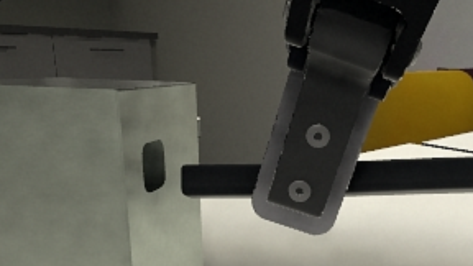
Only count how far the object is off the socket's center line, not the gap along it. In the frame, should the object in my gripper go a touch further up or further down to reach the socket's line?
up
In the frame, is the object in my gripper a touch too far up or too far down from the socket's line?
down
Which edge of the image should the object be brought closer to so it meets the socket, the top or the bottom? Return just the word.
top
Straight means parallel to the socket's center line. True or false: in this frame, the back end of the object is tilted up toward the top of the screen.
True
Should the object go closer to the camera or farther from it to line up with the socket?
Closer
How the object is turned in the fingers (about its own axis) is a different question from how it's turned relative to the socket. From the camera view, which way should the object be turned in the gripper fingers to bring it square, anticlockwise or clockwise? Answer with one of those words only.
anticlockwise
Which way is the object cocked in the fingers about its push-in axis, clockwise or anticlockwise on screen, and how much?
clockwise, 27°
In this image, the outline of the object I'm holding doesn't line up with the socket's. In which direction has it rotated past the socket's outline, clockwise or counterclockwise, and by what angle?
Clockwise, 21°.
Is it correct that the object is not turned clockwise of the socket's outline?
No
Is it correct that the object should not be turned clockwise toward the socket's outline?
Yes
